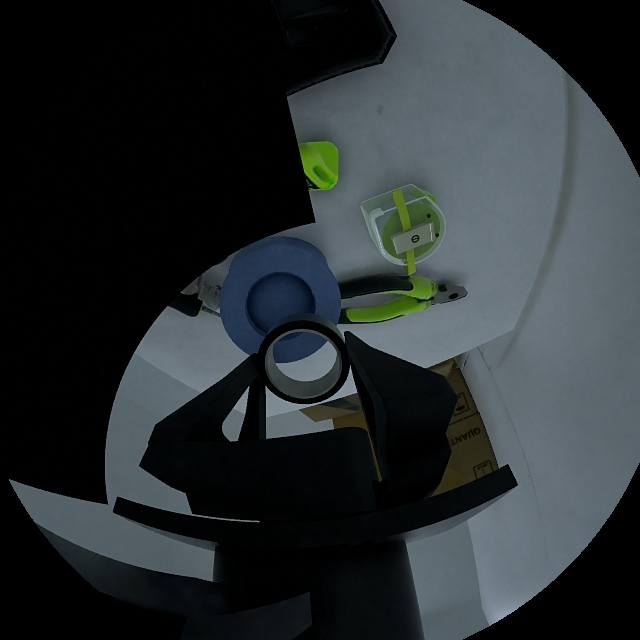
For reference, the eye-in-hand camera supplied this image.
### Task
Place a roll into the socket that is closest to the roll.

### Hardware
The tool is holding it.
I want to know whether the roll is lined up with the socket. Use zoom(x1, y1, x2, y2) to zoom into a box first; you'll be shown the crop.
zoom(160, 220, 380, 440)
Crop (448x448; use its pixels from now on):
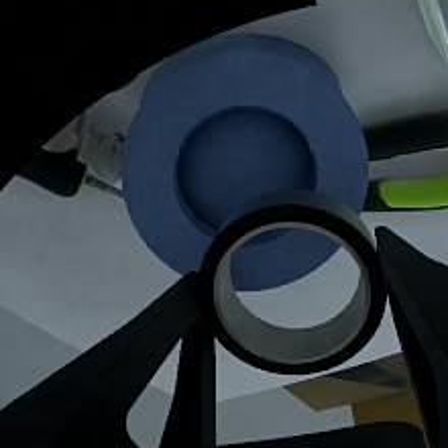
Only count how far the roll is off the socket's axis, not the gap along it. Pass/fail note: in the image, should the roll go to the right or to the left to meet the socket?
To the left
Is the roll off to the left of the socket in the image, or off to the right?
It's off to the right.
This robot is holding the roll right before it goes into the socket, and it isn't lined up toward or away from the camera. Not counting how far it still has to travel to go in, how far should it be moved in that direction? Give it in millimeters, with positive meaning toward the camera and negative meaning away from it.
+21.6 mm
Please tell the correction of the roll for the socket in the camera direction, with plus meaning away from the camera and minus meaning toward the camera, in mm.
-21.6 mm
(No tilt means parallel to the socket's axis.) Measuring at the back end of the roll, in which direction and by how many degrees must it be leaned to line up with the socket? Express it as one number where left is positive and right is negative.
-8°
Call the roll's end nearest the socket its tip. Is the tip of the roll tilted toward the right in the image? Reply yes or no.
yes
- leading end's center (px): (294, 271)
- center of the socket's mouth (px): (245, 178)
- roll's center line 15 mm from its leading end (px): (292, 292)
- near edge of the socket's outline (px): (232, 106)
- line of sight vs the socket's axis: 14°
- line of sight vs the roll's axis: 23°
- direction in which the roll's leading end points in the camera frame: [-0.02, -0.26, 0.97]
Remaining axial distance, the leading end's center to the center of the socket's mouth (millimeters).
Unclear from nearly end-on: about 26 to 45 mm. A side view would help.
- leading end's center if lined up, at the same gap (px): (247, 209)
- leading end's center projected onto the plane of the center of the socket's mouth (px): (283, 229)
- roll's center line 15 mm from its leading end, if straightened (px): (300, 294)
